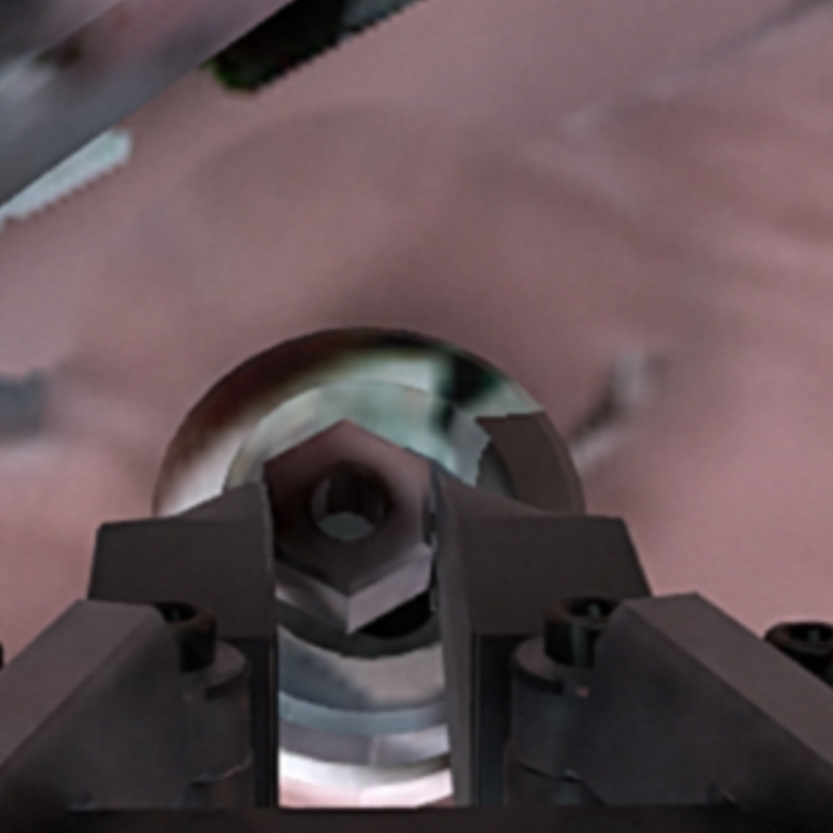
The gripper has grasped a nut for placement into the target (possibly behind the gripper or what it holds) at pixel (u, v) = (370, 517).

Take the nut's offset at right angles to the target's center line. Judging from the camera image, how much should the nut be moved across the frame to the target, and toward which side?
2 mm toward the right
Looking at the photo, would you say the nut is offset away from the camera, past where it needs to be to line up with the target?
No
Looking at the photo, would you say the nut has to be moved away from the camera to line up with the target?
Yes
